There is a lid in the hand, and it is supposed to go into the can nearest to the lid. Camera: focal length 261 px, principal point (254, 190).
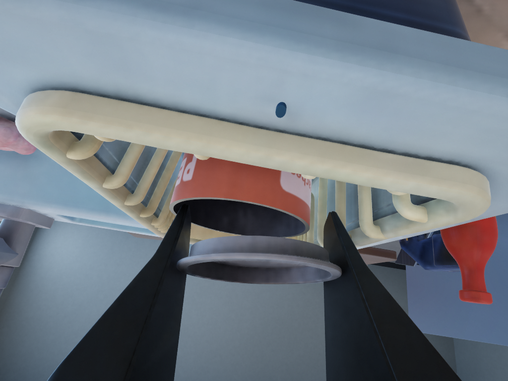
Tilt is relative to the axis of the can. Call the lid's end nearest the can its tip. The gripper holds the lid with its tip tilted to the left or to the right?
The tip is tilted to the left.

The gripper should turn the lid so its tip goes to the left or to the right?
So the tip goes to the right.

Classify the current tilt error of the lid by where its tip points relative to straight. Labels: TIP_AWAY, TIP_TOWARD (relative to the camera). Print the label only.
TIP_AWAY

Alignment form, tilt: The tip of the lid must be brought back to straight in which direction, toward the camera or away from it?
The tip must be brought back 6° toward the camera.

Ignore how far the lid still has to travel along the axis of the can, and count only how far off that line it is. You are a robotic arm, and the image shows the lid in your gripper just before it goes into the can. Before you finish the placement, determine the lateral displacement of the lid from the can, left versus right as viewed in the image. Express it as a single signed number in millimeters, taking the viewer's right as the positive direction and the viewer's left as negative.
+10.6 mm

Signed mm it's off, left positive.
-10.6 mm

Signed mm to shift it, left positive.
10.6 mm
